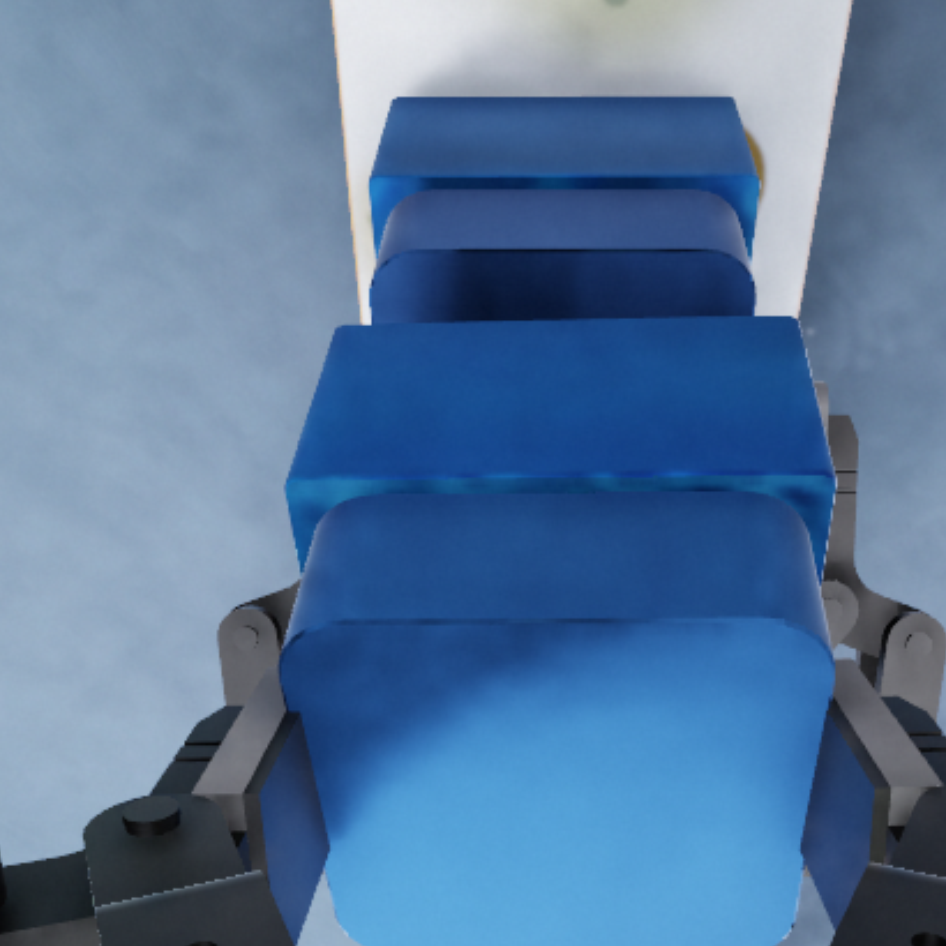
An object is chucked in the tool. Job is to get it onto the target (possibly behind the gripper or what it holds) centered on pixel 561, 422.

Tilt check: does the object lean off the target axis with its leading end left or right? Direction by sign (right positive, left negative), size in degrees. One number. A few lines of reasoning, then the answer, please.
Leading end at [569, 512]
50 mm back along its center line: [562, 752]
If it were straight, that would be at [570, 750]
The difference has a component of 7.7 px left
At about 8.15 px/mm, that's 7.7 / 8.15 = 0.9 mm
Its tail end leans asin(0.9 / 50) = 1° that way, so its leading end points right
=> +1
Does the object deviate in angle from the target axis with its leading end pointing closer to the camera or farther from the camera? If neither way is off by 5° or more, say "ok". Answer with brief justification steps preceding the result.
If it were straight, the object would be seen about 36° from end-on
It's seen about 36° from end-on
Its tail end leans 36 - 36 = 0°
=> ok
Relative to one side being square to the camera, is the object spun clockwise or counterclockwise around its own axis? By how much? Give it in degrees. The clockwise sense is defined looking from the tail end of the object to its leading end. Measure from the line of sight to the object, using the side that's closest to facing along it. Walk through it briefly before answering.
Across its leading end, its midline runs from [361, 514] to [780, 510]
Square to the camera, that would run from [360, 506] to [779, 517]
So it's rolled about 3° counterclockwise
=> 3° counterclockwise
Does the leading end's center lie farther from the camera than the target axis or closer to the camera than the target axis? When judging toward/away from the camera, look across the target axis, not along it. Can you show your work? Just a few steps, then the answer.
Leading end at [569, 512], target at [561, 422]
Gap along the axis ≈ 20.7 mm
Pushed straight on, it lands at [569, 438]
Its miss has a component of 16.2 px farther from the camera
Scale that way ≈ 5.26 px/mm
Offset = 16.2 / 5.26 = 3.1 mm
=> farther
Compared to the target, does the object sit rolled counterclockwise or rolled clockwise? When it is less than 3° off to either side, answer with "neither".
neither
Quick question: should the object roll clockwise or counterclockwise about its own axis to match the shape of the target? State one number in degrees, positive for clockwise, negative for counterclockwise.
+1
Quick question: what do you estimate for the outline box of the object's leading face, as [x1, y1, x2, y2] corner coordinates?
[330, 315, 801, 667]
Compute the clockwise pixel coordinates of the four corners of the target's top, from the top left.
[360, 248], [763, 248], [728, 566], [395, 565]
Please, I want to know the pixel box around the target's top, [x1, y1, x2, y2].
[360, 248, 763, 566]
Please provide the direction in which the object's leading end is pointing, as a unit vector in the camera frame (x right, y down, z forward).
[0.03, -0.67, 0.74]
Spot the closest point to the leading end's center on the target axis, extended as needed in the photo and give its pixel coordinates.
[561, 495]
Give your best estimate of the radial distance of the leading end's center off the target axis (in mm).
3.3
